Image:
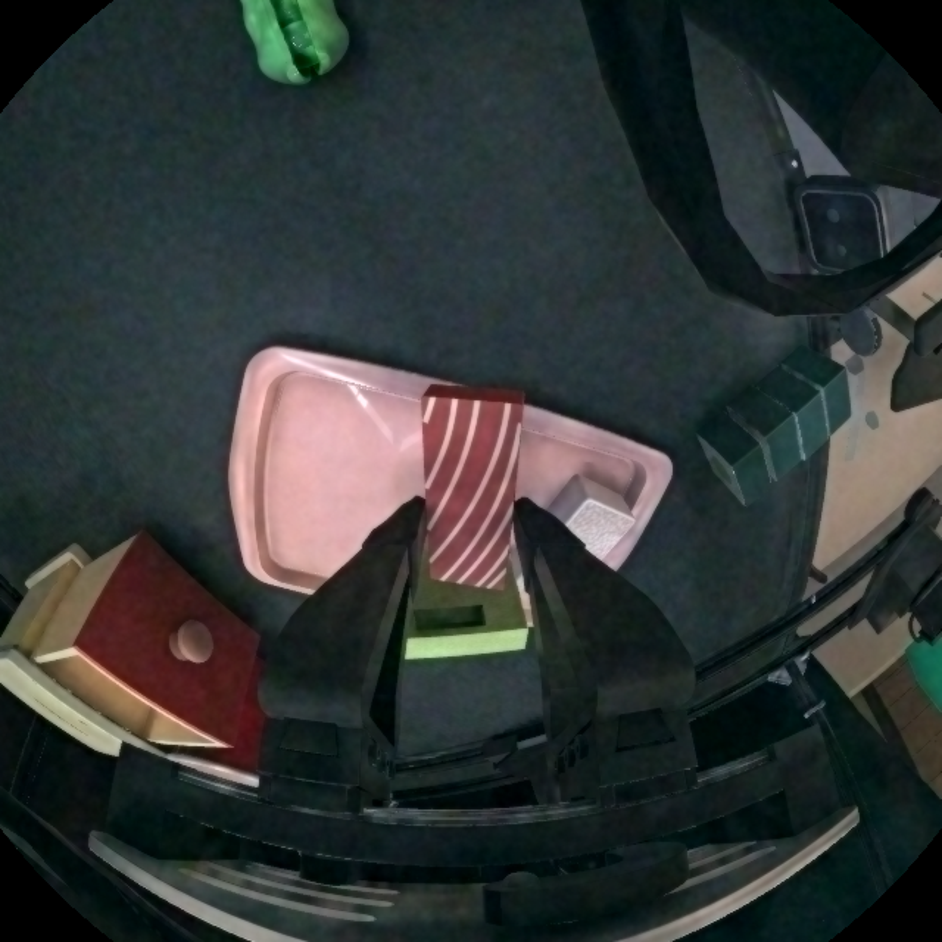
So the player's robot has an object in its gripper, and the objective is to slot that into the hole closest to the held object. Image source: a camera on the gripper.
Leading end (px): (468, 576)
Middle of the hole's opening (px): (449, 617)
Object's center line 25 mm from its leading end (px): (470, 526)
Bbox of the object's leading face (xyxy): [430, 562, 506, 590]
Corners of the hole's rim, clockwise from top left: (413, 609), (482, 604), (486, 625), (413, 630)
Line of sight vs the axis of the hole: 35.5°
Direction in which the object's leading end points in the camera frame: [-0.02, 0.83, 0.56]

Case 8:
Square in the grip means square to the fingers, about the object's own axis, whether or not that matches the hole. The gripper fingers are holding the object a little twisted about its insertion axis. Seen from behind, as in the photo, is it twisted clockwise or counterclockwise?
Clockwise

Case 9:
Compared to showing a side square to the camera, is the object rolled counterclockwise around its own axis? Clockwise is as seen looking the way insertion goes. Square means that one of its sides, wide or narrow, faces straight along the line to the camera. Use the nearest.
No

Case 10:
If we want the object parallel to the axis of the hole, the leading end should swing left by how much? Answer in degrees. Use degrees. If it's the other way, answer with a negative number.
-1.3

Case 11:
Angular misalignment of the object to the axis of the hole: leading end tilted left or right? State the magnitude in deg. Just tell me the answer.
1.3° left

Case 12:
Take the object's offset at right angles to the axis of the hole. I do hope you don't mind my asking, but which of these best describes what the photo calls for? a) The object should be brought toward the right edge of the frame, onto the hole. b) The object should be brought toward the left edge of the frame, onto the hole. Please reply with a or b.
b

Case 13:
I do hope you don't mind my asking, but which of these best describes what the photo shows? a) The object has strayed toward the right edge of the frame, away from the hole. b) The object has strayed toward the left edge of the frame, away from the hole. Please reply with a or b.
a

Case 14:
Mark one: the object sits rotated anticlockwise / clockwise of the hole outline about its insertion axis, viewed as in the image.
clockwise

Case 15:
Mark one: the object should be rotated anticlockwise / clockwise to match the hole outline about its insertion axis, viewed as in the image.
anticlockwise

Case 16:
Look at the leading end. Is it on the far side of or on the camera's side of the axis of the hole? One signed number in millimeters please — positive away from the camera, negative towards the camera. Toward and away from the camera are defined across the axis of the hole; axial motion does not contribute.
4.1
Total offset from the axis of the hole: 9.2 mm
